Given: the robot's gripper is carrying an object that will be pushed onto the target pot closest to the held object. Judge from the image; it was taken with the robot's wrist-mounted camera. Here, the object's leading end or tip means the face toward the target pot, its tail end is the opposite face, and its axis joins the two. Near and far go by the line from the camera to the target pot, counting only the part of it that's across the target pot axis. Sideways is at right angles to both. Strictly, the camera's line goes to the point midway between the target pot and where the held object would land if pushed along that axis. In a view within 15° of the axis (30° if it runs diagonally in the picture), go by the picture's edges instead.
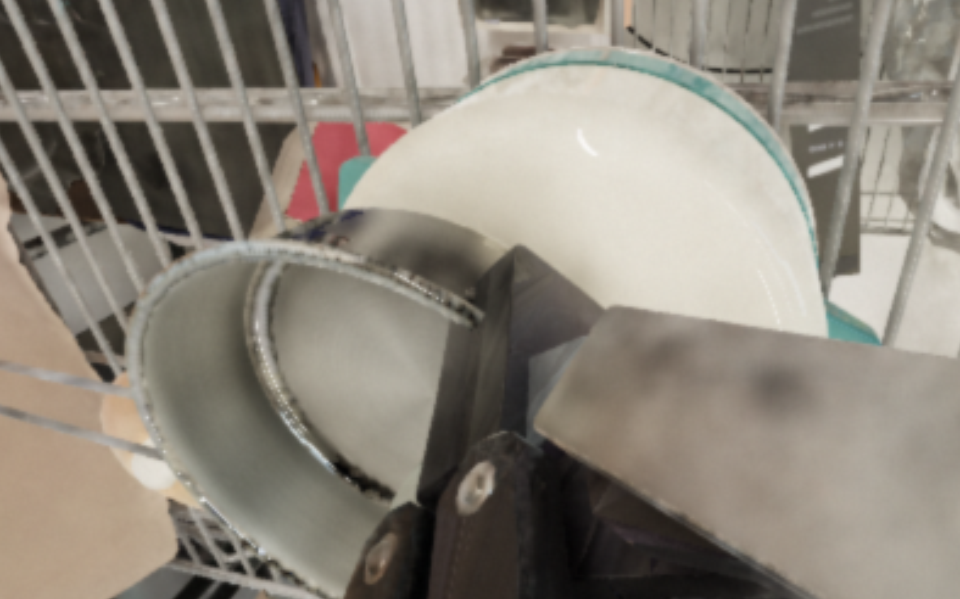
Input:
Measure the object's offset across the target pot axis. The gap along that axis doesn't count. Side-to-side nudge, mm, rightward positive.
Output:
19.9 mm
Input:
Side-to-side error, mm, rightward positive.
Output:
-19.9 mm
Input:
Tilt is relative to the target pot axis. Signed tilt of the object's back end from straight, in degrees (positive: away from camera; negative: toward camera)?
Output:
+3°
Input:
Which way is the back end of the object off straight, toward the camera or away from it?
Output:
Away from the camera, by 3°.
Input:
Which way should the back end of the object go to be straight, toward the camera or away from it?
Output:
Toward the camera, by 3°.
